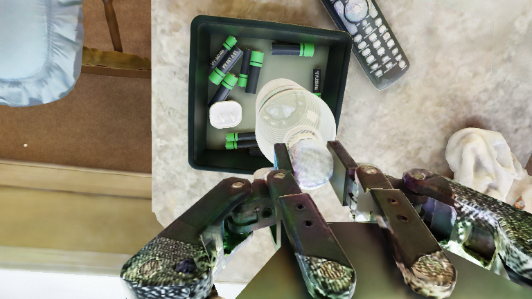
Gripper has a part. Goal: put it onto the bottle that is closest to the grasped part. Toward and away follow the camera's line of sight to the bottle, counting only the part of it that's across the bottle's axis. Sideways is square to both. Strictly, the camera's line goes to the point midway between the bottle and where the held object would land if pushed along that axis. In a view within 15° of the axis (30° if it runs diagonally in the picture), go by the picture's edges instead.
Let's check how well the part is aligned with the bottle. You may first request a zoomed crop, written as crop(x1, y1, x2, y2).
crop(250, 100, 350, 200)
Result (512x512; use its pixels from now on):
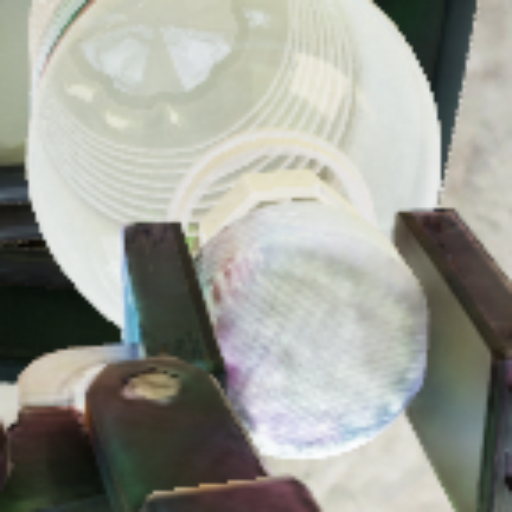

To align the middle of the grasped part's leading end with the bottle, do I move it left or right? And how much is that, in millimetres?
Right, 2.3 mm

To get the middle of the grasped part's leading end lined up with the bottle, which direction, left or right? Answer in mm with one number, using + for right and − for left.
2.3

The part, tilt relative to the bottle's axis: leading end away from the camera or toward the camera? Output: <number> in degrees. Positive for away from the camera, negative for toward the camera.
-1.4

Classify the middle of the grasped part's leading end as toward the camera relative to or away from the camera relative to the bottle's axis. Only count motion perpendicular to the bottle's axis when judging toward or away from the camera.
Toward
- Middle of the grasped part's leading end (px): [292, 314]
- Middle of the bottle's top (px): [288, 264]
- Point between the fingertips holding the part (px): [282, 288]
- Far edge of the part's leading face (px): [341, 409]
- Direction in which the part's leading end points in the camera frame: [-0.06, -0.33, 0.94]
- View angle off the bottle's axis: 21.4°
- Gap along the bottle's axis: 20.0 mm
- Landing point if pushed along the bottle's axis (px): [264, 258]
